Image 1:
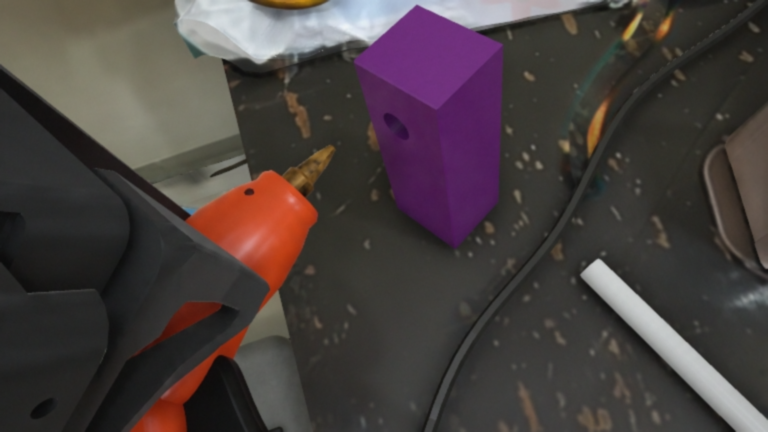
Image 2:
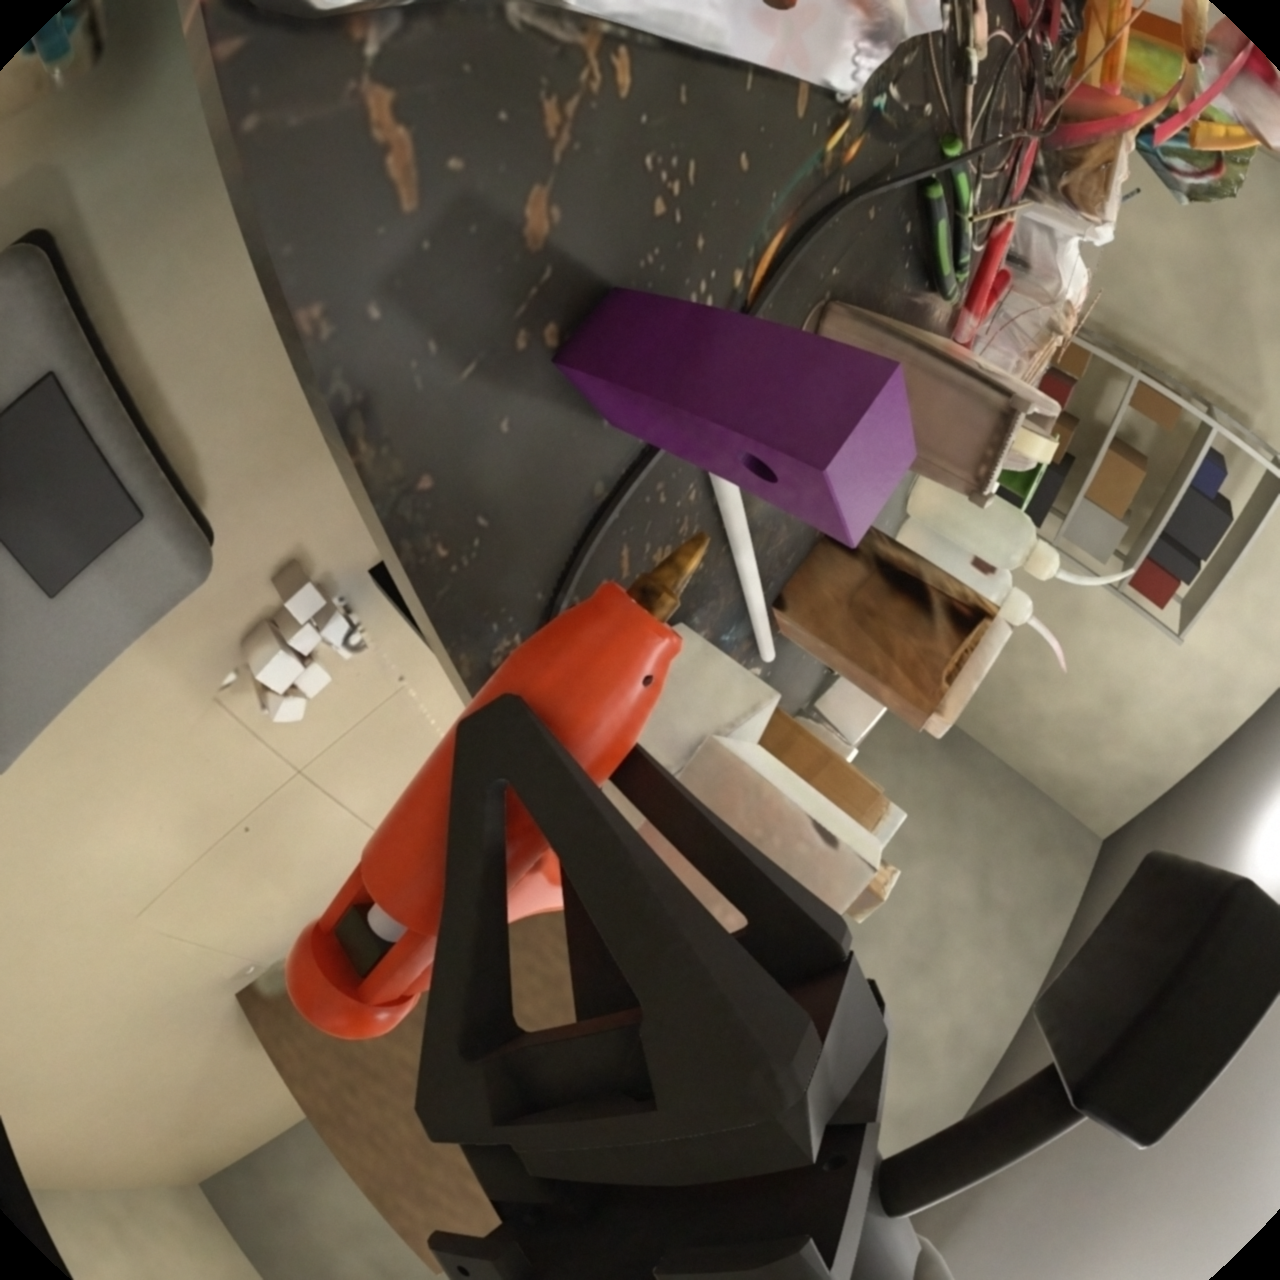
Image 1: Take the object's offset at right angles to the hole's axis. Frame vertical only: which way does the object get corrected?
Toward the bottom
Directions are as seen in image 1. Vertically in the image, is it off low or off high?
High
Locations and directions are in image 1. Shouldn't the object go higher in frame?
No
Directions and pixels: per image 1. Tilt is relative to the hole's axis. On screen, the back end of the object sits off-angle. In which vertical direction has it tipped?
Down
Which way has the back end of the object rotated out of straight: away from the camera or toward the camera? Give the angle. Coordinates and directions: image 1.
Away from the camera, 3°
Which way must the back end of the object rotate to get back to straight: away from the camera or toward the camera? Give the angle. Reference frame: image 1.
Toward the camera, 3°
